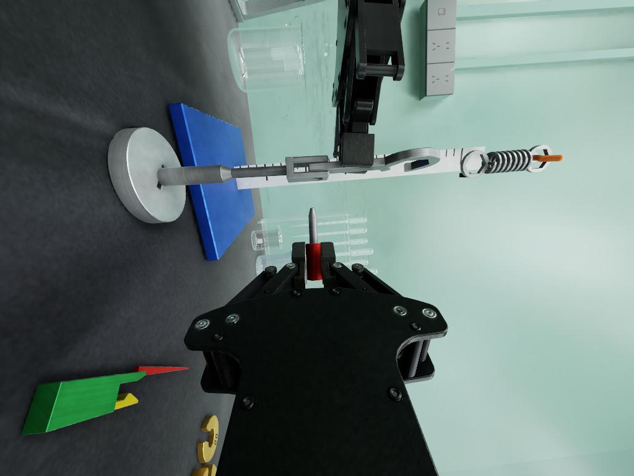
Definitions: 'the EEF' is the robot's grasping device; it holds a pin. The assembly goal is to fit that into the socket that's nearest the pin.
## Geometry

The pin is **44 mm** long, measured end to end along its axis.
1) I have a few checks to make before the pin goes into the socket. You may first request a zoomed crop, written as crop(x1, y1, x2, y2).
crop(230, 150, 350, 270)
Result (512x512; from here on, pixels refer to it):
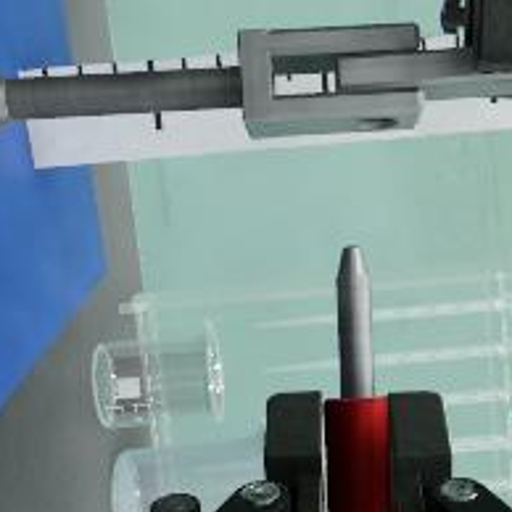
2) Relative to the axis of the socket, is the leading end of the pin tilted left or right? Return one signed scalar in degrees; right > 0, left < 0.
1
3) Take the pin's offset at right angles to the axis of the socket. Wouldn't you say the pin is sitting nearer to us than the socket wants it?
Yes
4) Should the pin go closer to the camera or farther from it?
Farther
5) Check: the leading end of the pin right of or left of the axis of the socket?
Left
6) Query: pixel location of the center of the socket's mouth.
[375, 123]
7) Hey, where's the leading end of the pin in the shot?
[351, 247]
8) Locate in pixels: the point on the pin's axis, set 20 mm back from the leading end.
[357, 385]
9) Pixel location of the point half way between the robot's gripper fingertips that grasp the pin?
[356, 441]
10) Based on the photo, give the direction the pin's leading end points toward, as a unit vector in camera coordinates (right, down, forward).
[-0.04, -1.00, 0.00]
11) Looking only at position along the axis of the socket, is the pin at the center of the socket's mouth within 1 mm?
No
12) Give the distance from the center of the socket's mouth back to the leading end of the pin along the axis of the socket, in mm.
18.5
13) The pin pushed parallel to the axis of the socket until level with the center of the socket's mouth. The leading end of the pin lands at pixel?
[343, 118]
